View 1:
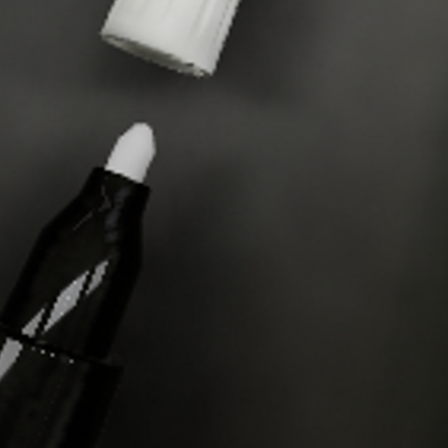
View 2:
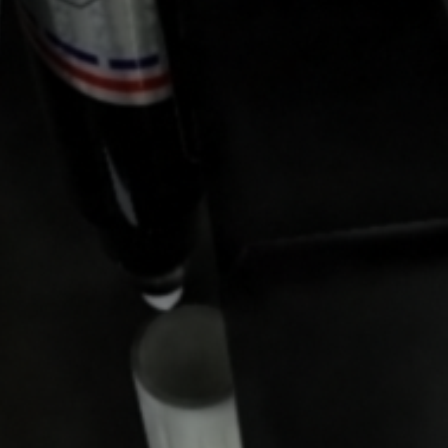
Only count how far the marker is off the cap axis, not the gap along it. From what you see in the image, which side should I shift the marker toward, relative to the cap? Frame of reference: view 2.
The right
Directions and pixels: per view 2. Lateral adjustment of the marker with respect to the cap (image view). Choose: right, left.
Right
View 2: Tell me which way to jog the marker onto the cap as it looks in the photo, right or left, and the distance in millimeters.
Right, 2 millimeters
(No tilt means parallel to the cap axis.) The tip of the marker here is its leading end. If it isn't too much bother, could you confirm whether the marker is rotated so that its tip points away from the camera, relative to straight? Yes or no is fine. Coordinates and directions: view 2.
Yes
